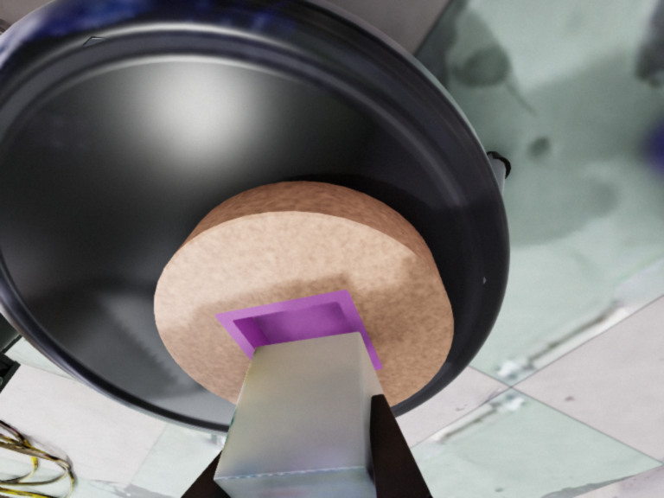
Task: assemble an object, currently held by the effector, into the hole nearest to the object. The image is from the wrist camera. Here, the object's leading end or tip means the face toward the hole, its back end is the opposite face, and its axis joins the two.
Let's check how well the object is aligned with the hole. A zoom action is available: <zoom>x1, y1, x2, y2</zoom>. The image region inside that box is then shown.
<zoom>170, 168, 500, 498</zoom>
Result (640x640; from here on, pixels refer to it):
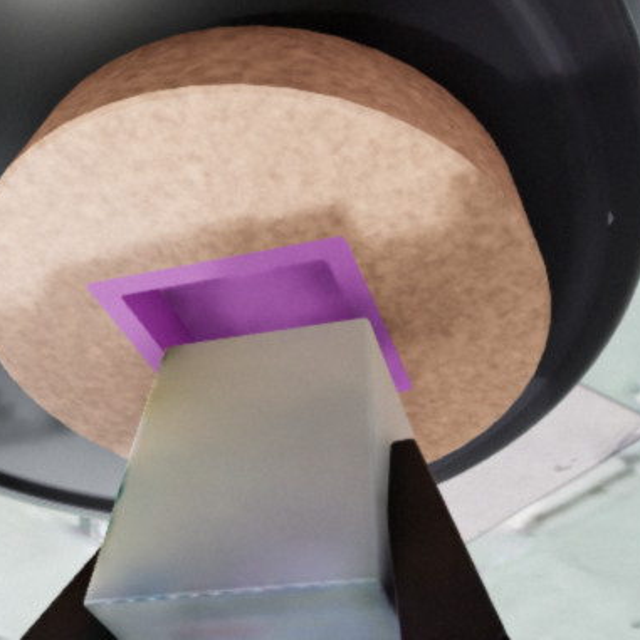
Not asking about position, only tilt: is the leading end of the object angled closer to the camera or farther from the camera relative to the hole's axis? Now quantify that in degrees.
farther, 3.7°
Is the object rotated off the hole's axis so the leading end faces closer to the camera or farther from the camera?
farther
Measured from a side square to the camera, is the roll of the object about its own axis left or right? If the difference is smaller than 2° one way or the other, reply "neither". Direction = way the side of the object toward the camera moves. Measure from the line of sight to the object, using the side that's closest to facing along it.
left
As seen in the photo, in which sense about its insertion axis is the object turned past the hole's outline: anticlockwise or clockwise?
clockwise
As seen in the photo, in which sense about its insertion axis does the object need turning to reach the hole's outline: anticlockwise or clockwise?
anticlockwise
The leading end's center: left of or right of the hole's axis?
right
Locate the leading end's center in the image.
[294, 392]
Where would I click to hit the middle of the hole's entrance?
[257, 339]
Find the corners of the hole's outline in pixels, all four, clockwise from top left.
[120, 296], [328, 250], [383, 380], [201, 411]
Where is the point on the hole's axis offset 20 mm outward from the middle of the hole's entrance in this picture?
[244, 429]
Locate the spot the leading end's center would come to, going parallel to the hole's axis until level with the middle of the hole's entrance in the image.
[298, 343]
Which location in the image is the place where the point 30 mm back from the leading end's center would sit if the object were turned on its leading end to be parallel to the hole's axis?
[280, 565]
